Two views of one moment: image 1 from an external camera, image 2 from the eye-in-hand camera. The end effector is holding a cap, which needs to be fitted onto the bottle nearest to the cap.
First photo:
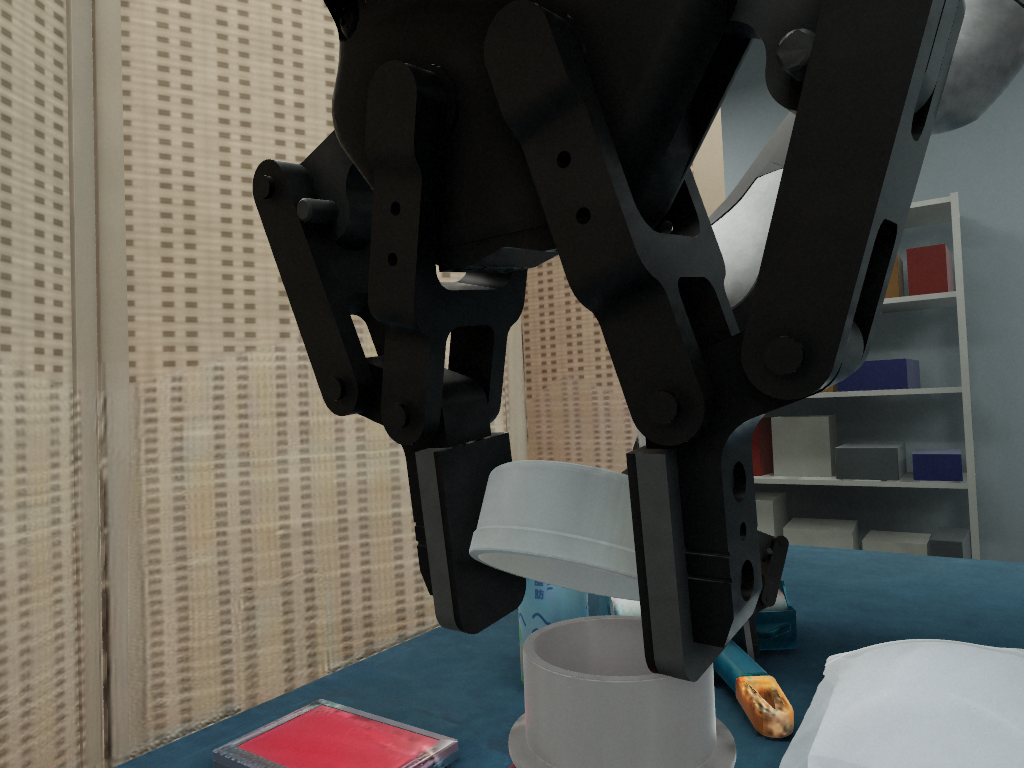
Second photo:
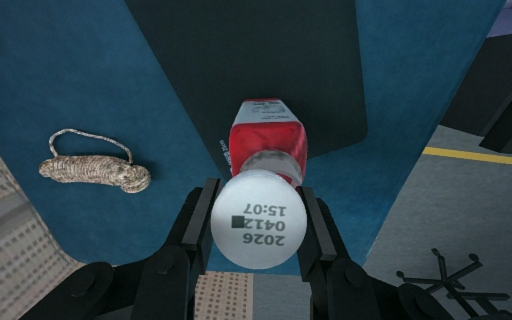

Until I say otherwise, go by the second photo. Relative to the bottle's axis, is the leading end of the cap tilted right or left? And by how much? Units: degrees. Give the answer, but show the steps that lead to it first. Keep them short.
Leading end at (257, 209)
10 mm back along its center line: (258, 217)
If it were straight, that would be at (257, 225)
The difference has a component of 1.7 px right
At about 2.25 px/mm, that's 1.7 / 2.25 = 0.8 mm
Its tail end leans asin(0.8 / 10) = 5° that way, so its leading end points left
Final answer: 5 deg left

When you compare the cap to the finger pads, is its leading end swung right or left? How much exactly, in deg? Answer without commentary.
0 deg

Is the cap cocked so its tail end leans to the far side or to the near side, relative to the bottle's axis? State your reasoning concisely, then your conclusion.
If it were straight, the cap would be seen about 43° from end-on
It's seen about 19° from end-on
Its tail end leans 43 - 19 = 24° to the near side, so its leading end points to the far side
Final answer: Near side
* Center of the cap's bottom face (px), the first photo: (572, 578)
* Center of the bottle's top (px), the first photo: (615, 643)
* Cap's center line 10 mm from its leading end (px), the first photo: (581, 526)
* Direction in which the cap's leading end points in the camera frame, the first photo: [-0.21, 0.91, -0.36]
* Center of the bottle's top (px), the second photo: (272, 196)
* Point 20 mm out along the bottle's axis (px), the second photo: (276, 224)
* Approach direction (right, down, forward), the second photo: [0.01, -0.45, 0.89]
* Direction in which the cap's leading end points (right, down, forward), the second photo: [-0.04, -0.04, 1.00]
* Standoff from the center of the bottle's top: 10.9 mm
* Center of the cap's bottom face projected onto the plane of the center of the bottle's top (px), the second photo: (257, 195)
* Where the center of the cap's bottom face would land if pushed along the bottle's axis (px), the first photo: (574, 636)
